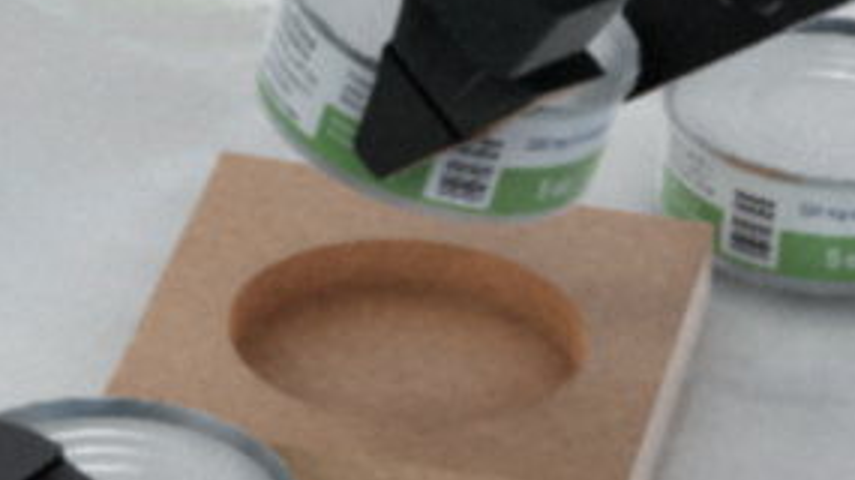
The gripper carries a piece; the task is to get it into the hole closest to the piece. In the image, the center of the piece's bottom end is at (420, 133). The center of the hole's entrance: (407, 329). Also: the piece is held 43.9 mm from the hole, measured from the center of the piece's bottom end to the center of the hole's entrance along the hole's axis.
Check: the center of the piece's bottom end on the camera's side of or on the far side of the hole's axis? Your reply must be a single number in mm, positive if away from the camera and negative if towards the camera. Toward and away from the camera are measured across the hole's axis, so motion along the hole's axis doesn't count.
16
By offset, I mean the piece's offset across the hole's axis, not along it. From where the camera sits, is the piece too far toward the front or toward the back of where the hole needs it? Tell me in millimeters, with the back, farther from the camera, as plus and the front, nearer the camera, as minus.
+16 mm
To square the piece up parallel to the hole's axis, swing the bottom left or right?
Right
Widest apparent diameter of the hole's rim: 358 px
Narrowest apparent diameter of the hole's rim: 184 px
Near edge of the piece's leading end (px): (415, 219)
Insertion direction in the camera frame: [-0.06, 0.85, 0.52]
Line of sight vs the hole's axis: 59 degrees
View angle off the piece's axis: 62 degrees
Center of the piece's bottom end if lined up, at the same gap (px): (418, 167)
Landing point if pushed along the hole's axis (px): (410, 295)
